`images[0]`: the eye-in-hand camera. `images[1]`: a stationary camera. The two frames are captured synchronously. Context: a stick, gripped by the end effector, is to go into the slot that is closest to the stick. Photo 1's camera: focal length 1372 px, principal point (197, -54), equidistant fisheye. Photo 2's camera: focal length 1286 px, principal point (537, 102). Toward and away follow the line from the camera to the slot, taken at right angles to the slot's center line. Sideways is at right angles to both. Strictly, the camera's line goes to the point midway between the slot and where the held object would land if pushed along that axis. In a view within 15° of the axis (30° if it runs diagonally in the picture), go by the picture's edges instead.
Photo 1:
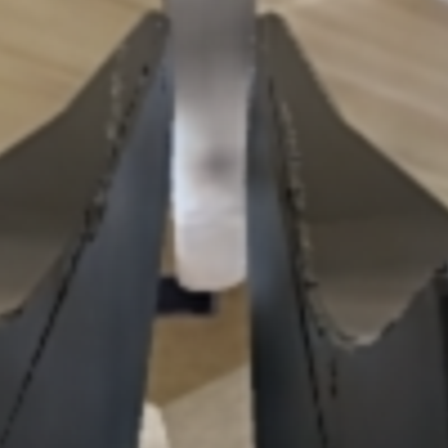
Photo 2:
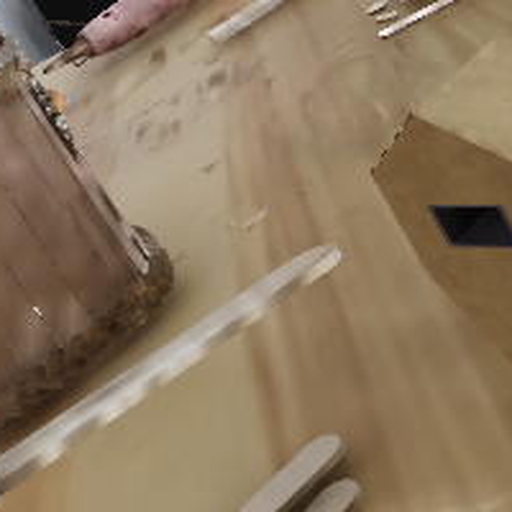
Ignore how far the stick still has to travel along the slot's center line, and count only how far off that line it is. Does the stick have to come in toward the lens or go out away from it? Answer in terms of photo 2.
in

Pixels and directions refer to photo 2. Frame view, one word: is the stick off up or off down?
up

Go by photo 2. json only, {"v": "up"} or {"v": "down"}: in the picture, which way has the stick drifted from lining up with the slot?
{"v": "up"}

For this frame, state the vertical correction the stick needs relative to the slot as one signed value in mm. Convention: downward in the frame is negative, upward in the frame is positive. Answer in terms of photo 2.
-12.4 mm

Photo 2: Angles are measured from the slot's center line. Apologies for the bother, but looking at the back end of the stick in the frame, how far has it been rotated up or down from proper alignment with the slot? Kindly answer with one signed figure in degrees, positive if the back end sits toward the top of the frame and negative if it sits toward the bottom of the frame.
+8°

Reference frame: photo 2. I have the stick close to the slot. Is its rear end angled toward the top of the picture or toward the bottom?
Top
